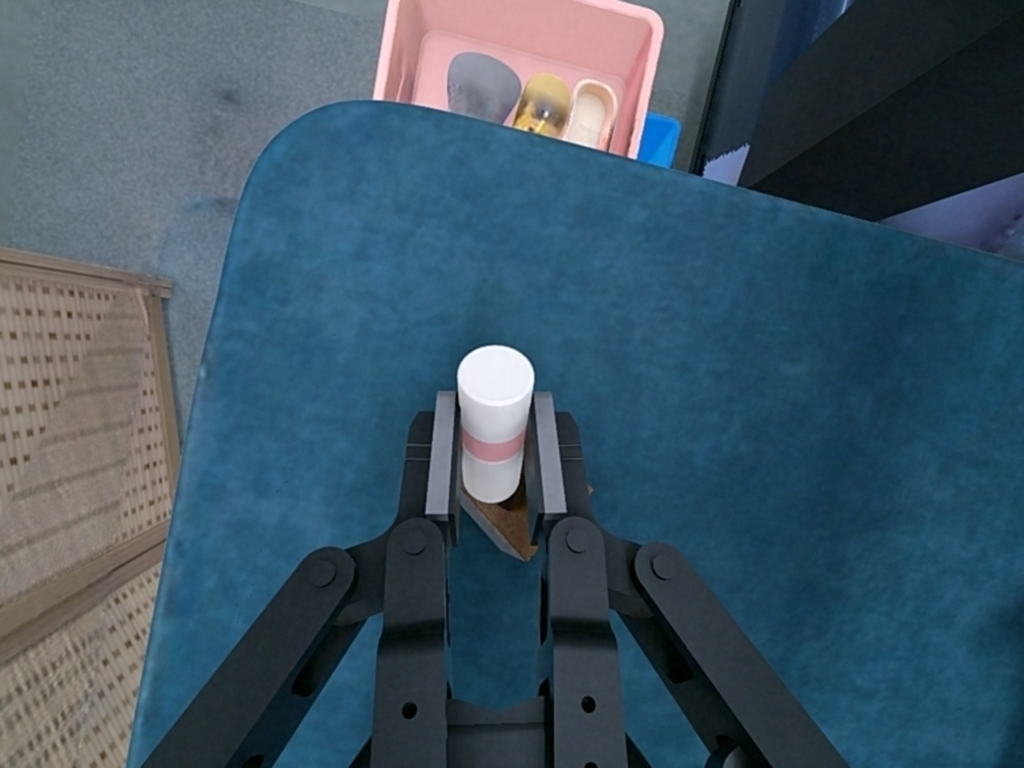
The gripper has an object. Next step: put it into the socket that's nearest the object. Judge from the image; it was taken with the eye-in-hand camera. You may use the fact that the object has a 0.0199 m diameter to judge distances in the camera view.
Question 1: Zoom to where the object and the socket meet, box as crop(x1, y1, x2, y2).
crop(390, 350, 660, 620)
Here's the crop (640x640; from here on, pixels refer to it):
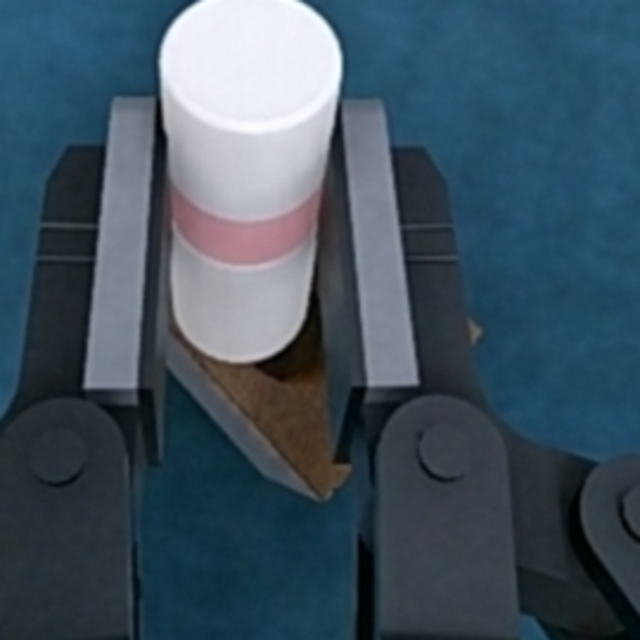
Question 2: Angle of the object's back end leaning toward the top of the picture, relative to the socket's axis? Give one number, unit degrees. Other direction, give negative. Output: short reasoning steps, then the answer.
Leading end at [240, 301]
50 mm back along its center line: [248, 108]
If it were straight, that would be at [310, 270]
The difference has a component of 166.6 px toward the top of the picture
At about 8.93 px/mm, that's 166.6 / 8.93 = 18.7 mm
Its back end leans asin(18.7 / 50) = 22° that way, so its leading end points toward the bottom of the picture
Answer: +22
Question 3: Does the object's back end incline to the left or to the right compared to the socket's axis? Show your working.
Leading end at [240, 301]
50 mm back along its center line: [248, 108]
If it were straight, that would be at [310, 270]
The difference has a component of 55.1 px to the left
At about 8.87 px/mm, that's 55.1 / 8.87 = 6.2 mm
Its back end leans asin(6.2 / 50) = 7° that way, so its leading end points to the right
Answer: left
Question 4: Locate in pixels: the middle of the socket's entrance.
[302, 309]
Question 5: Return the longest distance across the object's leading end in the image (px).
133 px
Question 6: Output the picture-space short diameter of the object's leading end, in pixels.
121 px
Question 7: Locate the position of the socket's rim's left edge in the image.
[229, 308]
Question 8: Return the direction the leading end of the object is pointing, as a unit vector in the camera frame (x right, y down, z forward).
[-0.06, 0.60, 0.80]
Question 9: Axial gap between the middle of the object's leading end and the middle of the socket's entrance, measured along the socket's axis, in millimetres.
Can't tell exactly when looking along the axis: roughly 7 to 26 mm. A side view would settle it.
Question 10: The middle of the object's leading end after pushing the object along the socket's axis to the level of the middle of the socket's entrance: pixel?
[230, 305]
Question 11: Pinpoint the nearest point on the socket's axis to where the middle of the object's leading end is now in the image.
[315, 305]
